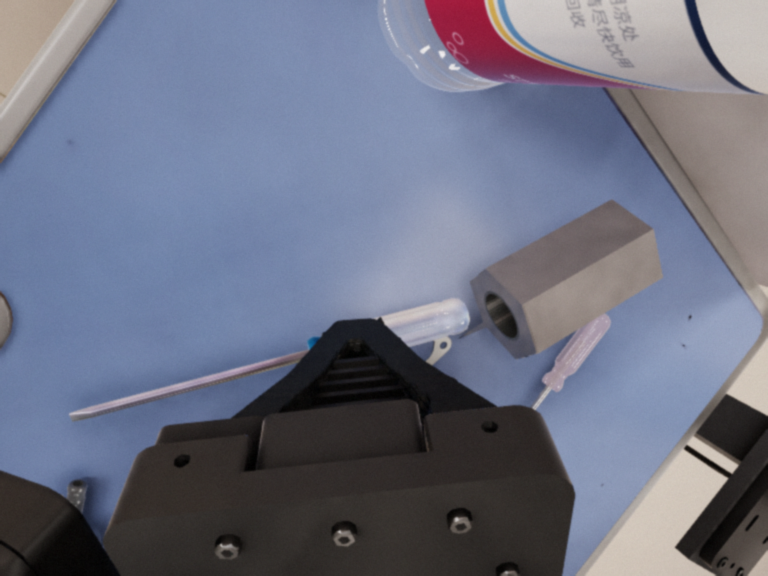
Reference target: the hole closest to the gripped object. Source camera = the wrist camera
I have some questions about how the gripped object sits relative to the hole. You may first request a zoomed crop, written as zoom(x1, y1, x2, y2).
zoom(360, 230, 550, 420)
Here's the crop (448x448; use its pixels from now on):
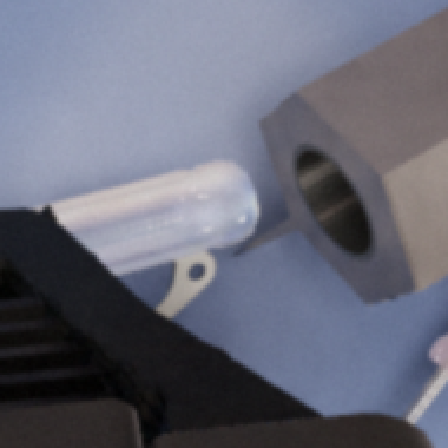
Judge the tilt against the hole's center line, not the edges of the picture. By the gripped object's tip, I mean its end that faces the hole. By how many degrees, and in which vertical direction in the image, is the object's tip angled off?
14° down
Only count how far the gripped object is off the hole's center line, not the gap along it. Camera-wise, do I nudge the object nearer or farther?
nearer
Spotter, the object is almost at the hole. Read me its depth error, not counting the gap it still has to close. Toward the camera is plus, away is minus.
-3.8 mm
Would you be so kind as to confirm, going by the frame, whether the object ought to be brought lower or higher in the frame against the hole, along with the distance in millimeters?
Lower, 6.8 mm
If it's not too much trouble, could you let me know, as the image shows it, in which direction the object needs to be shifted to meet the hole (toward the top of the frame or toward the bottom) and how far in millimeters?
Toward the bottom of the frame, 6.8 mm
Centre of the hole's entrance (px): (332, 202)
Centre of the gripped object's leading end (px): (250, 195)
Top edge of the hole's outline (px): (302, 152)
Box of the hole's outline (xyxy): [297, 150, 370, 254]
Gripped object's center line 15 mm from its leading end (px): (156, 220)
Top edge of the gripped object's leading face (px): (240, 163)
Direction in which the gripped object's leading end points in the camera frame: [0.95, -0.23, 0.22]
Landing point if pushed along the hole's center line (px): (300, 167)
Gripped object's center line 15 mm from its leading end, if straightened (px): (165, 243)
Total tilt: 14°
